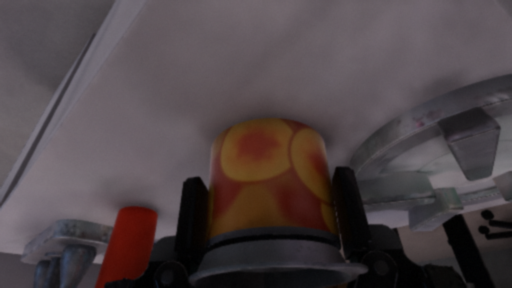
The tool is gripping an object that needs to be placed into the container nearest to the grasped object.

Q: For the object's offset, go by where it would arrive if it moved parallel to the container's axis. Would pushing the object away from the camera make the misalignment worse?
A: No
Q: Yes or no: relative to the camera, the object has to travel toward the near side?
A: No
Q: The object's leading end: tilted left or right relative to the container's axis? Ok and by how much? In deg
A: left, 1°
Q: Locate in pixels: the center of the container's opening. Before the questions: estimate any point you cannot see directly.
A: (272, 252)
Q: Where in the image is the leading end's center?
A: (271, 257)
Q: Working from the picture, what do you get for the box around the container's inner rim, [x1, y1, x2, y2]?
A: [207, 234, 339, 264]
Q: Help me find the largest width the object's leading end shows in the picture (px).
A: 138 px
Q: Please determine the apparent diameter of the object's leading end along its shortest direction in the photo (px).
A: 31 px
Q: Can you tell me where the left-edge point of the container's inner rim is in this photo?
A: (207, 254)
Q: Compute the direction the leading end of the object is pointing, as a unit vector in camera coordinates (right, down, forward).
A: [-0.03, -0.82, 0.57]
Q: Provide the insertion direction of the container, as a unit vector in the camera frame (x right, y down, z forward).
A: [-0.02, -0.83, 0.56]
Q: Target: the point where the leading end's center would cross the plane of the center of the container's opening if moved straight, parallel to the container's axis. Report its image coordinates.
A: (270, 246)
